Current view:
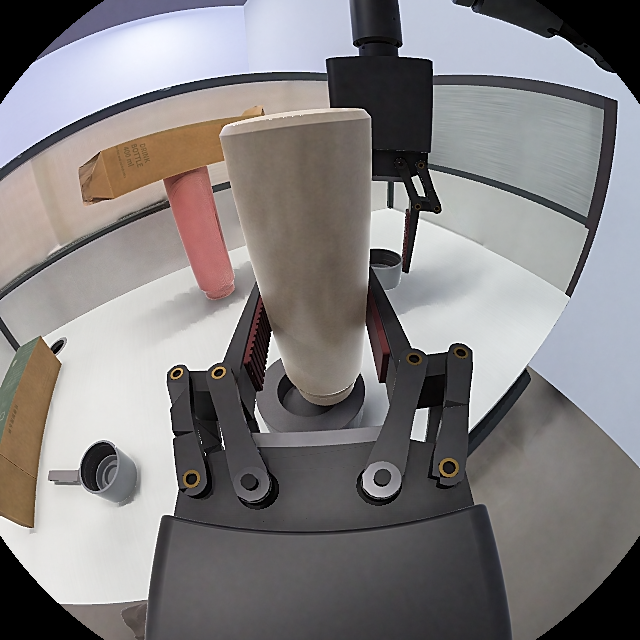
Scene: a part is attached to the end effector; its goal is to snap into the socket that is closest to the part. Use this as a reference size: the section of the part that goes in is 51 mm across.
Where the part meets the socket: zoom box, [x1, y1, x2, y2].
[120, 150, 500, 530]
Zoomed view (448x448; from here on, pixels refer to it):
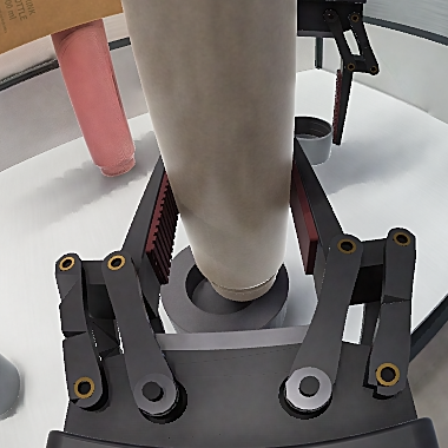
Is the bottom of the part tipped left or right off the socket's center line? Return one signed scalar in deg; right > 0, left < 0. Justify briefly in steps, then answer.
Bottom at (242,270)
50 mm back along its center line: (237,226)
If it were straight, that would be at (237,218)
The difference has a component of 1.8 px left
At about 1.75 px/mm, that's 1.8 / 1.75 = 1.0 mm
Its upper end leans asin(1.0 / 50) = 1° that way, so its bottom points right
Final answer: 1
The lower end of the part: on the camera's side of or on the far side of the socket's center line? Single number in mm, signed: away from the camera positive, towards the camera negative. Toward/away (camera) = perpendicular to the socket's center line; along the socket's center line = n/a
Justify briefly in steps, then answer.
Bottom at (242,270), socket at (223,281)
Gap along the axis ≈ 4.1 mm
Pushed straight in, it lands at (242,274)
Its miss has a component of 4.2 px away from the camera
Scale that way ≈ 1.15 px/mm
Offset = 4.2 / 1.15 = 3.7 mm
Final answer: 3.7
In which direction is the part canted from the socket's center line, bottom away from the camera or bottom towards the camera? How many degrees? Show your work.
Bottom at (242,270)
50 mm back along its center line: (237,226)
If it were straight, that would be at (237,218)
The difference has a component of 7.3 px towards the camera
At about 1.22 px/mm, that's 7.3 / 1.22 = 6.0 mm
Its upper end leans asin(6.0 / 50) = 7° that way, so its bottom points away from the camera
Final answer: away, 7 degrees
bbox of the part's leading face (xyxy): [208, 243, 276, 301]
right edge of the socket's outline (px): (261,275)
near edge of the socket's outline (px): (227,314)
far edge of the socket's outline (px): (220,252)
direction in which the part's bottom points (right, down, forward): [0.08, 0.68, 0.73]
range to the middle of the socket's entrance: 21.9 cm
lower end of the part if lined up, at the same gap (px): (222,277)
